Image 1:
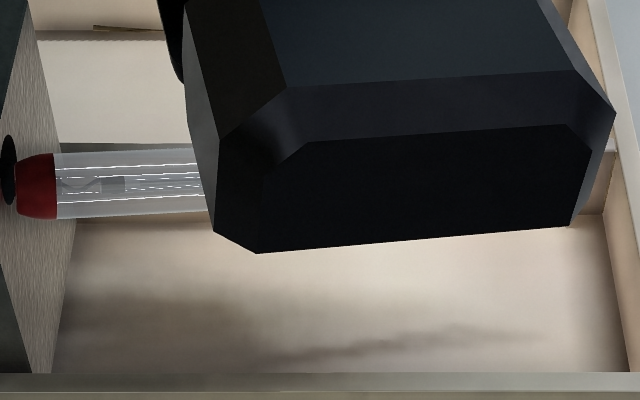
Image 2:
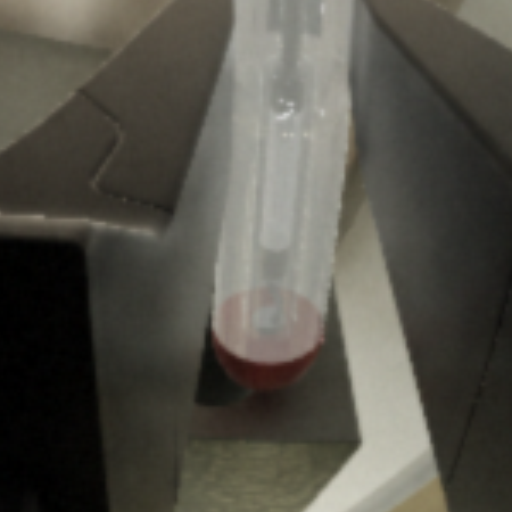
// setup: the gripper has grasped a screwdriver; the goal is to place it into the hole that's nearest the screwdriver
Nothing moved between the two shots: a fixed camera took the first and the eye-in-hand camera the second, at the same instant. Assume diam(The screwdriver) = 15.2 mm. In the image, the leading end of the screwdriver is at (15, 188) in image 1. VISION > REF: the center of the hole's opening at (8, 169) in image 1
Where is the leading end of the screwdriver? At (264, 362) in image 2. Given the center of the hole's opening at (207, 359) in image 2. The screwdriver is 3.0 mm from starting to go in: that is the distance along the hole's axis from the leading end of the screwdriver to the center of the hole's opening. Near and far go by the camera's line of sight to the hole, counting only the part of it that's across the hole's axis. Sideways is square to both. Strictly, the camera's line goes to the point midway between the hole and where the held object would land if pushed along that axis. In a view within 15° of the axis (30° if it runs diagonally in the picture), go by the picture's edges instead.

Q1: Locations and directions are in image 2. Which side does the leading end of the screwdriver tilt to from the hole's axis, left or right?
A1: Right
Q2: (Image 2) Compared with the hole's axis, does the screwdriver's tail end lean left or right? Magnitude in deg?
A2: Left, 15 degrees
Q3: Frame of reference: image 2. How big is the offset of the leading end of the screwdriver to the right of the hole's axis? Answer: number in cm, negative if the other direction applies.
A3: 0.74
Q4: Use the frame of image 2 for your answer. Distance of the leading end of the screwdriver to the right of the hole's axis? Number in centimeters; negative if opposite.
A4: 0.74
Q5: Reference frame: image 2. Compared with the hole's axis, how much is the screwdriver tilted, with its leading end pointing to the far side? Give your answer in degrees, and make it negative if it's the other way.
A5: -3
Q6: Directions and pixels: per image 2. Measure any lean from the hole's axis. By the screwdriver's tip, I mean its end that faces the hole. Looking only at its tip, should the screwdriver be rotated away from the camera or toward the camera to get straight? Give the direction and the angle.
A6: Away from the camera, 3°
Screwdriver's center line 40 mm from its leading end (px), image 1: (191, 179)
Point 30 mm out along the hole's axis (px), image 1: (139, 169)
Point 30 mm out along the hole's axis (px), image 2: (267, 238)
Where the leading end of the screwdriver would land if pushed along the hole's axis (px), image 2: (258, 372)
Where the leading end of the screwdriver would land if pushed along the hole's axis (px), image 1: (2, 188)
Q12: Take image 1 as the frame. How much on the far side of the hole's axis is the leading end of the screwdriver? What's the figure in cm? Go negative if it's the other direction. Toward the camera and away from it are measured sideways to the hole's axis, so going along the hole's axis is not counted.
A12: -0.64
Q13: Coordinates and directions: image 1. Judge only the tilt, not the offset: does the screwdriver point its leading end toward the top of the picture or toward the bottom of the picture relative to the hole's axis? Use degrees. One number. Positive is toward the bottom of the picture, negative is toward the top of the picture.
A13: 2
